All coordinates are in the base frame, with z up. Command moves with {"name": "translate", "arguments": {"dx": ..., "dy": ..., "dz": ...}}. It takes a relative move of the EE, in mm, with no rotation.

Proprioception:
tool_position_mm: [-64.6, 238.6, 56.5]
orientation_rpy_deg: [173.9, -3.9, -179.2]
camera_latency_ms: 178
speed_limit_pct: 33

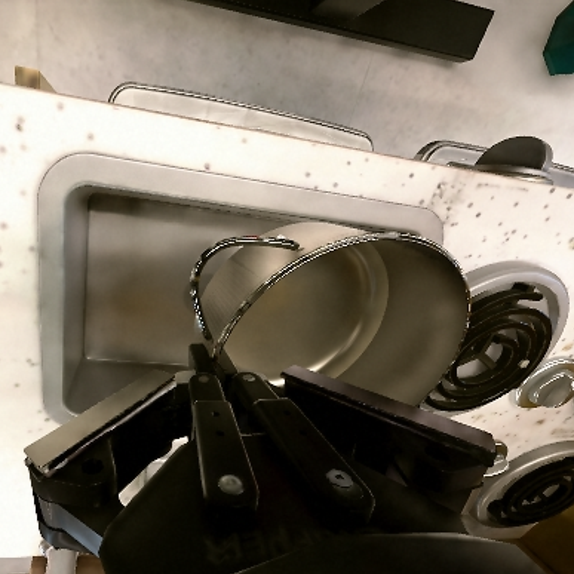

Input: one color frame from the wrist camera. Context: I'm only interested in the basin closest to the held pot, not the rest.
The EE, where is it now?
[-64.6, 238.6, 56.5]
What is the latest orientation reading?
[173.9, -3.9, -179.2]
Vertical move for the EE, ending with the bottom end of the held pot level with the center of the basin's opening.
{"name": "translate", "arguments": {"dx": 0.0, "dy": 0.0, "dz": -11.8}}
